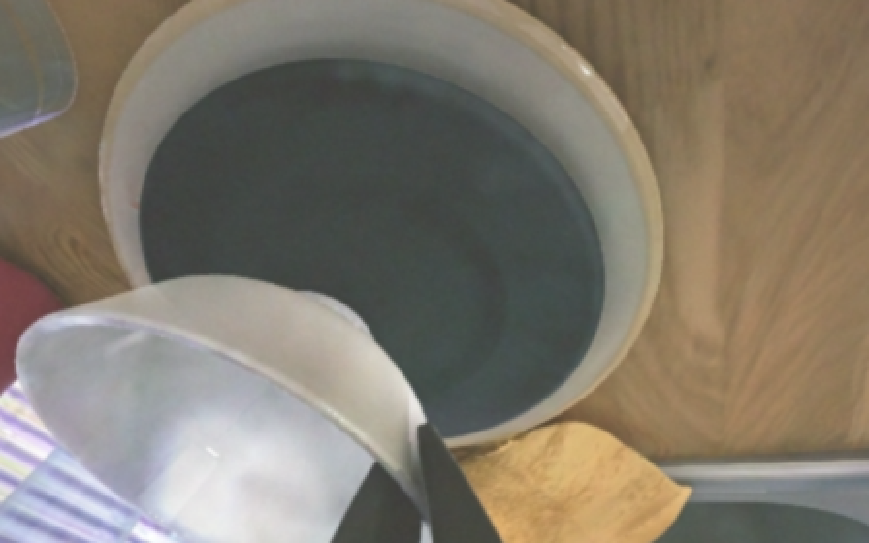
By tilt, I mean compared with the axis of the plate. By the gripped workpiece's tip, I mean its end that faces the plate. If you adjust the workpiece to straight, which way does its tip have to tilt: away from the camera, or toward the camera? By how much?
Toward the camera, 3 degrees
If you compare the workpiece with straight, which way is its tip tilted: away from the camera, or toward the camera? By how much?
Away from the camera, 3 degrees
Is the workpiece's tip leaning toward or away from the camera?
It's leaning away from the camera.
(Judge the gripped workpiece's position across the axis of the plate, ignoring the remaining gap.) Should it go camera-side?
Yes.
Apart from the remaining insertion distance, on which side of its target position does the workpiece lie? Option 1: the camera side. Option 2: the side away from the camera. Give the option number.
2
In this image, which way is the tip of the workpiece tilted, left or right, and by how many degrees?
Right, 7 degrees
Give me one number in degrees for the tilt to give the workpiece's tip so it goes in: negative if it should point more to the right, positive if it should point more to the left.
+7°
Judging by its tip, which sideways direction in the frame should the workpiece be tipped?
Left
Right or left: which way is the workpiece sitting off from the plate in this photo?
left
